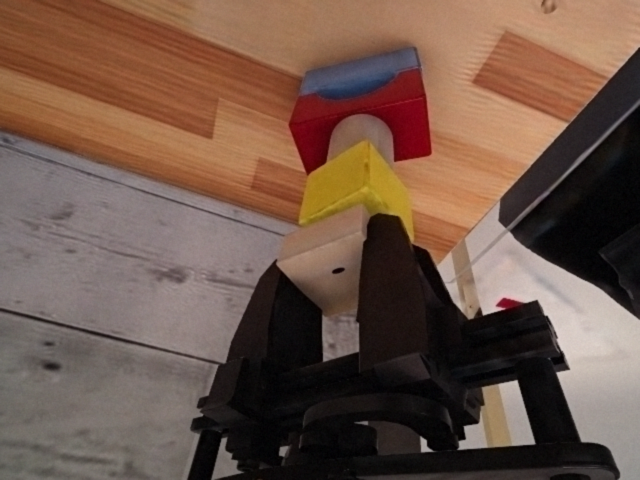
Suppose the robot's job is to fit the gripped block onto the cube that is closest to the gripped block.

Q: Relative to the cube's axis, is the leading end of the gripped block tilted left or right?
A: right

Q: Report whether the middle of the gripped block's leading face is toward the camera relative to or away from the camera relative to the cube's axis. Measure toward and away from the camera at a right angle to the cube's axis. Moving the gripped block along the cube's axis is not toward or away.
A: away

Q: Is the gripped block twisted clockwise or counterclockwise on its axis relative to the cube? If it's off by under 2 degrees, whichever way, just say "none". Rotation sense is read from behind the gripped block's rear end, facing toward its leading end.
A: clockwise

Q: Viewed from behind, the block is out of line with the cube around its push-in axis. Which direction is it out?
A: Clockwise

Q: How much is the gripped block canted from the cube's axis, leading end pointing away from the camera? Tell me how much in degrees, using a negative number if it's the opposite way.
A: 3

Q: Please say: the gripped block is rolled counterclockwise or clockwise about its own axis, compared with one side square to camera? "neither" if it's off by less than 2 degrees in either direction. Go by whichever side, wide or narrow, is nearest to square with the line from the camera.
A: counterclockwise

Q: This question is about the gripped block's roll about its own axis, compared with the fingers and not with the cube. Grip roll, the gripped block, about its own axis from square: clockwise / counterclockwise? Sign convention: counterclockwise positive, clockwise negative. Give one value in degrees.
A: -6
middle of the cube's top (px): [355, 234]
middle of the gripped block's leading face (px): [344, 249]
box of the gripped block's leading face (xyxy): [284, 201, 403, 287]
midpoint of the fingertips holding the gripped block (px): [340, 255]
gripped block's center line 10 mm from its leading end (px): [341, 271]
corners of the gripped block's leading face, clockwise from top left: [284, 233], [362, 201], [403, 264], [329, 287]
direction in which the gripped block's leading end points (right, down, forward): [0.13, -0.67, 0.73]
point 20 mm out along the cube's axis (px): [353, 280]
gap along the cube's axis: 4 mm
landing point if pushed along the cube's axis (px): [345, 240]
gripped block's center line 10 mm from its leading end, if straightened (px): [342, 272]
